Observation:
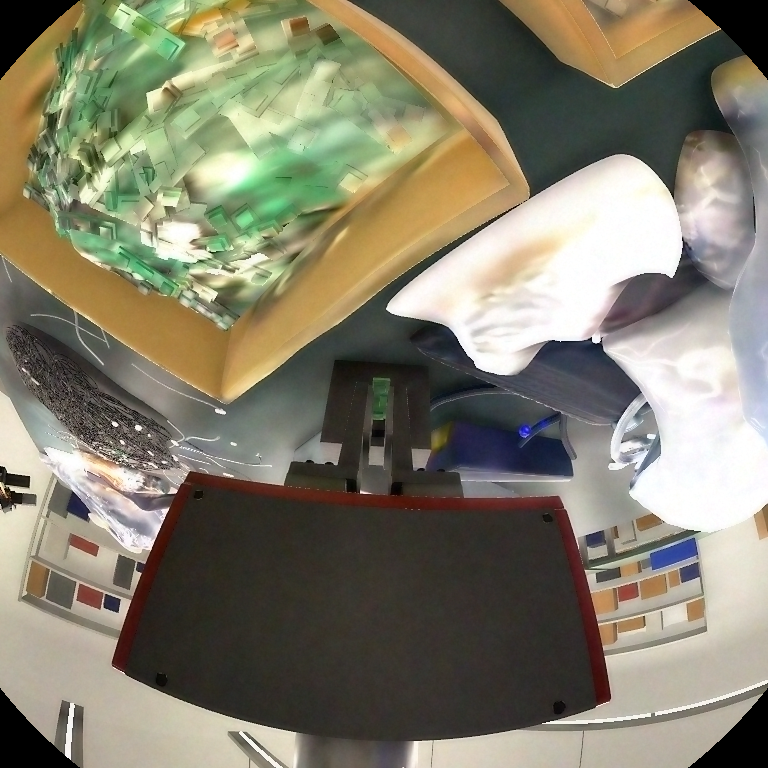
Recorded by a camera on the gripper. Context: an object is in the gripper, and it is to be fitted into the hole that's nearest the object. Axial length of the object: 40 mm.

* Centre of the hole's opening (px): [378, 433]
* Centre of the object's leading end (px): [379, 418]
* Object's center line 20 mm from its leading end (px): [380, 401]
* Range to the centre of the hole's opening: 21.6 cm
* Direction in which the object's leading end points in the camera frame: [-0.04, 0.57, 0.82]
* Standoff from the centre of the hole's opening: 15 mm
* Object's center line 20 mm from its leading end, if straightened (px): [380, 399]
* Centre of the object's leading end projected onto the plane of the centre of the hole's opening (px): [378, 431]
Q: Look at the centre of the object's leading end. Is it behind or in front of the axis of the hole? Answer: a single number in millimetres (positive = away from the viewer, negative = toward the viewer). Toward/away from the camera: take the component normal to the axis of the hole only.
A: 2
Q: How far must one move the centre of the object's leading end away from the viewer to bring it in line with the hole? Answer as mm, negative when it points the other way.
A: -2
